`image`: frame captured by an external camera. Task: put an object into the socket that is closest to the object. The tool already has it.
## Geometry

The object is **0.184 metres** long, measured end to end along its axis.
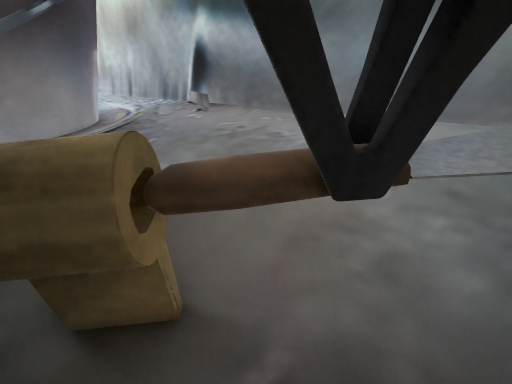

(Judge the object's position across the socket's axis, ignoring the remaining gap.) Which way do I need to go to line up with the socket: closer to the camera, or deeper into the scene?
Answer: Closer to the camera.
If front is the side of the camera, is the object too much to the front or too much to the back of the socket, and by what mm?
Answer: Too much to the back, 1.6 mm.
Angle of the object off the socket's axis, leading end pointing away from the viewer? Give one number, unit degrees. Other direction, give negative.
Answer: 5
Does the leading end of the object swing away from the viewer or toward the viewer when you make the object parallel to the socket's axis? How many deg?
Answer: Toward, 5°
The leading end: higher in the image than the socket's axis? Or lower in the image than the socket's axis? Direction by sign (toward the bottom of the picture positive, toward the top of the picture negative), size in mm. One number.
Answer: -2.3
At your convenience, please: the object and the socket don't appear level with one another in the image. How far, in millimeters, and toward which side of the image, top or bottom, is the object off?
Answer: Toward the top, 2.3 mm
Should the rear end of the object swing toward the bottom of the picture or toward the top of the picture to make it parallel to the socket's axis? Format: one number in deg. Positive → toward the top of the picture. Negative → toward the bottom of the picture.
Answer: -1
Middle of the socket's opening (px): (146, 198)
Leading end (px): (152, 190)
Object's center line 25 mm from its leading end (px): (226, 182)
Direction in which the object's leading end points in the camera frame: [-0.99, 0.11, 0.06]
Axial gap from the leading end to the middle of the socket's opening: 1.6 mm
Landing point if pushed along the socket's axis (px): (147, 191)
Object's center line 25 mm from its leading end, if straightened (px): (227, 183)
